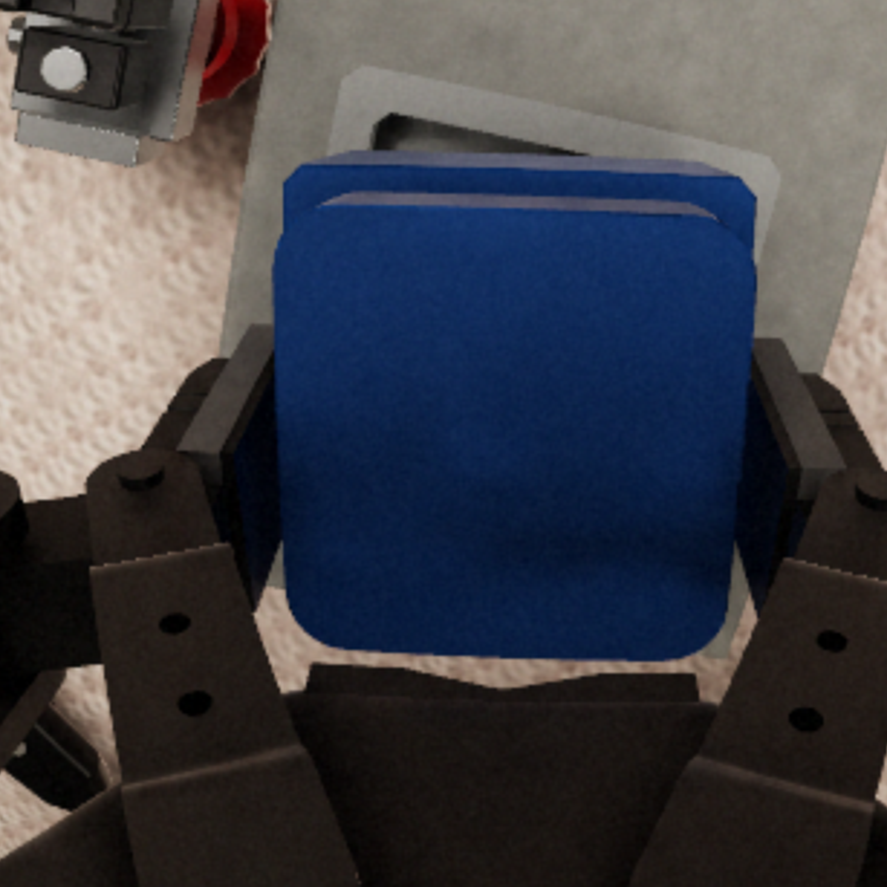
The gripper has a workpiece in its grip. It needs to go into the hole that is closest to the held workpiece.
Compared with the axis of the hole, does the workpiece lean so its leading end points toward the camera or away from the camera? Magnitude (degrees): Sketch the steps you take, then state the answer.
Leading end at (518, 344)
50 mm back along its center line: (509, 443)
If it were straight, that would be at (538, 473)
The difference has a component of 33.0 px toward the camera
At about 7.91 px/mm, that's 33.0 / 7.91 = 4.2 mm
Its rear end leans asin(4.2 / 50) = 5° that way, so its leading end points away from the camera
Final answer: 5° away
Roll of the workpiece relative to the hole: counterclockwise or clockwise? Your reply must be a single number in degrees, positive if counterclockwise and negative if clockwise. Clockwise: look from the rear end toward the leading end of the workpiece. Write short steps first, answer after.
Across its leading end, its midline runs from (338, 337) to (700, 349)
Matched to the hole, that would run from (340, 304) to (695, 382)
So it's rolled about 11° counterclockwise
Final answer: 11
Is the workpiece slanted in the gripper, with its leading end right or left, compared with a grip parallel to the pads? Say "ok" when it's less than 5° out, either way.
ok
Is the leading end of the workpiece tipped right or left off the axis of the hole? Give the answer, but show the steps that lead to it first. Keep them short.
Leading end at (518, 344)
50 mm back along its center line: (509, 443)
If it were straight, that would be at (538, 473)
The difference has a component of 24.3 px left
At about 8.68 px/mm, that's 24.3 / 8.68 = 2.8 mm
Its rear end leans asin(2.8 / 50) = 3° that way, so its leading end points right
Final answer: right
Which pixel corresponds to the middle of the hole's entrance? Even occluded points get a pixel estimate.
(519, 332)
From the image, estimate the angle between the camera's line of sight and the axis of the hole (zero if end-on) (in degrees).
17
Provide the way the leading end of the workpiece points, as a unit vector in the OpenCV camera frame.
[0.00, -0.20, 0.98]
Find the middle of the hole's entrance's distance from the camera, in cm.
17.5 cm
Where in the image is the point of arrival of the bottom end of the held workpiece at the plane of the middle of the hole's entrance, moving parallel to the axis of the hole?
(516, 330)
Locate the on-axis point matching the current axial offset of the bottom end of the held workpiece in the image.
(521, 345)
